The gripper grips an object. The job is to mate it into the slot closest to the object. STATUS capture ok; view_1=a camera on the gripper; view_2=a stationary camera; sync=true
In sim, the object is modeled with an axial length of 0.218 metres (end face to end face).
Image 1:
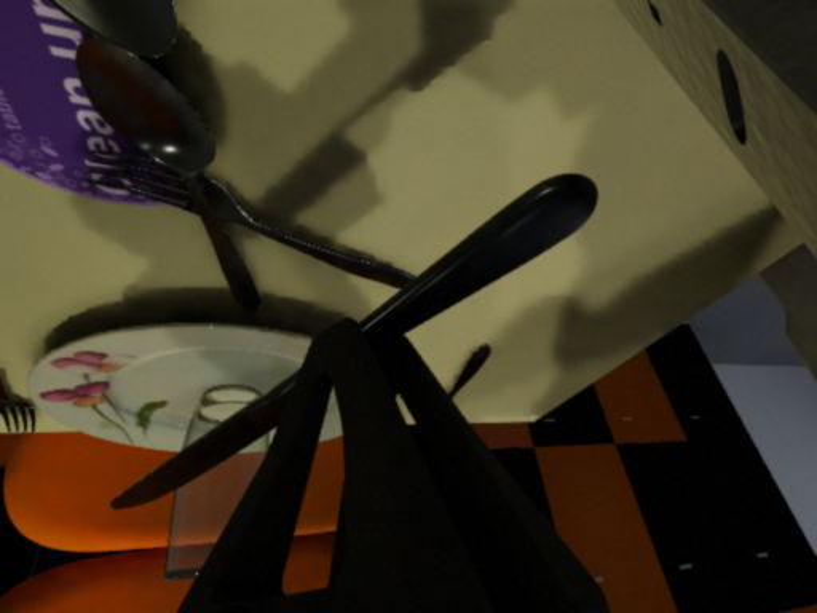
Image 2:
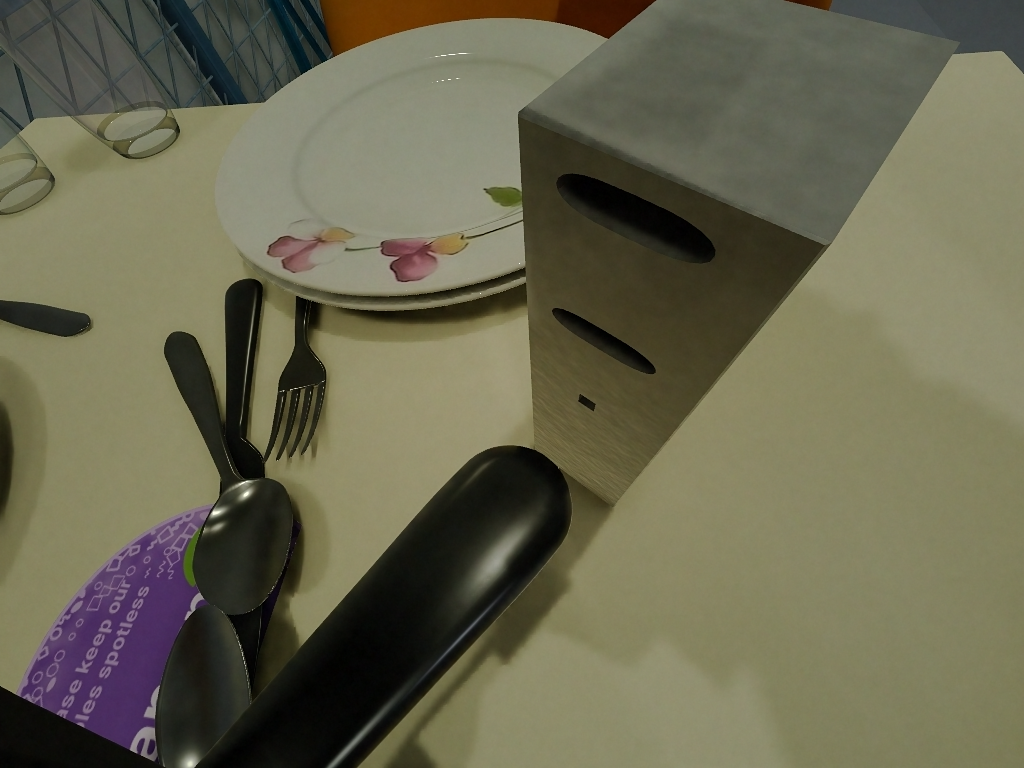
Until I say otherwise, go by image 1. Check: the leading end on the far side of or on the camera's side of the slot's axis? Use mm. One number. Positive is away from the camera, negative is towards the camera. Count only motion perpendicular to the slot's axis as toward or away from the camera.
7
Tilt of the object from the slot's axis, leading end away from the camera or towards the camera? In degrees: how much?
away, 5°
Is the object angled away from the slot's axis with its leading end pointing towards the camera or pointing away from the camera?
away
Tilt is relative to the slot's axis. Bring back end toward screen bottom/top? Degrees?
Toward screen top, 5°
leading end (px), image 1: (595, 183)
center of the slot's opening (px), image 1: (732, 102)
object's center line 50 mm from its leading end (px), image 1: (417, 307)
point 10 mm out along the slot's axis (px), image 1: (669, 139)
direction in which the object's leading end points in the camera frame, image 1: [0.74, -0.52, -0.43]
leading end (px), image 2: (548, 458)
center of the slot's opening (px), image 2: (601, 340)
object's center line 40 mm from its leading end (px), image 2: (372, 662)
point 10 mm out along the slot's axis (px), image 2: (571, 376)
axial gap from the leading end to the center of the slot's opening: 24 mm
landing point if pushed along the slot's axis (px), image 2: (621, 365)
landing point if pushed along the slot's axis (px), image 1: (723, 107)
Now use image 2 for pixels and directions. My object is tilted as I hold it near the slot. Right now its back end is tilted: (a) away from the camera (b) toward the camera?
b
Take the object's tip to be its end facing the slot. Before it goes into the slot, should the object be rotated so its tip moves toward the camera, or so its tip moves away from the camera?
It should be rotated so its tip moves toward the camera.
